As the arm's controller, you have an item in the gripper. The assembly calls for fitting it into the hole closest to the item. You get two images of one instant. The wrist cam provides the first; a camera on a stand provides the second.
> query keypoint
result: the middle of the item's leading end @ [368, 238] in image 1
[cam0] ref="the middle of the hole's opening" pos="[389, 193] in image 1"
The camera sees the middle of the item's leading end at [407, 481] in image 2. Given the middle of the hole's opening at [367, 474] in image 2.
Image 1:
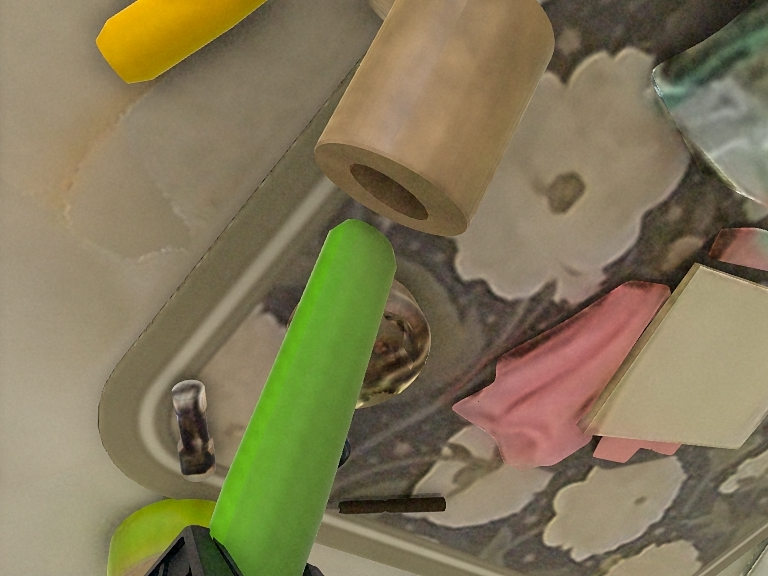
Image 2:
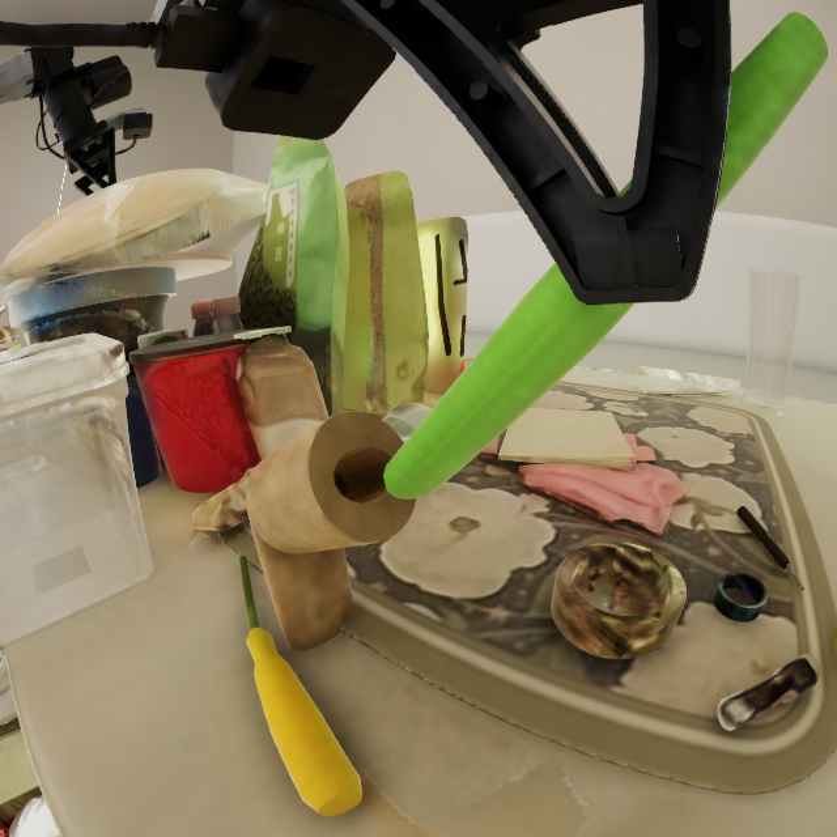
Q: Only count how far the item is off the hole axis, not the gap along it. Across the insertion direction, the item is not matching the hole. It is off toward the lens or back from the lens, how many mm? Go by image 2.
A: Back from the lens, 3.6 mm.
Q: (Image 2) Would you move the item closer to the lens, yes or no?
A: Yes
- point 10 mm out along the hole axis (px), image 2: [396, 463]
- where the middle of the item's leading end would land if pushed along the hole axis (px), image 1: [386, 202]
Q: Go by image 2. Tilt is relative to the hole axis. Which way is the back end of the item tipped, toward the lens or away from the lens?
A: Toward the lens
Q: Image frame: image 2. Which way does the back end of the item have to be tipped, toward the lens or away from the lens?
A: Away from the lens
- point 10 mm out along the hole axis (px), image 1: [364, 242]
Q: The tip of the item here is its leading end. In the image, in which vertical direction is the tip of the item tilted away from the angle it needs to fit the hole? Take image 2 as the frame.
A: Down
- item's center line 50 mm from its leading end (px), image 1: [270, 515]
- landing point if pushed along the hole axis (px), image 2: [385, 488]
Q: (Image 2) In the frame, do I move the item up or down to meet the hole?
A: up
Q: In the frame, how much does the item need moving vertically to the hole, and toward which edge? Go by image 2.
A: 4.4 mm, toward the top edge
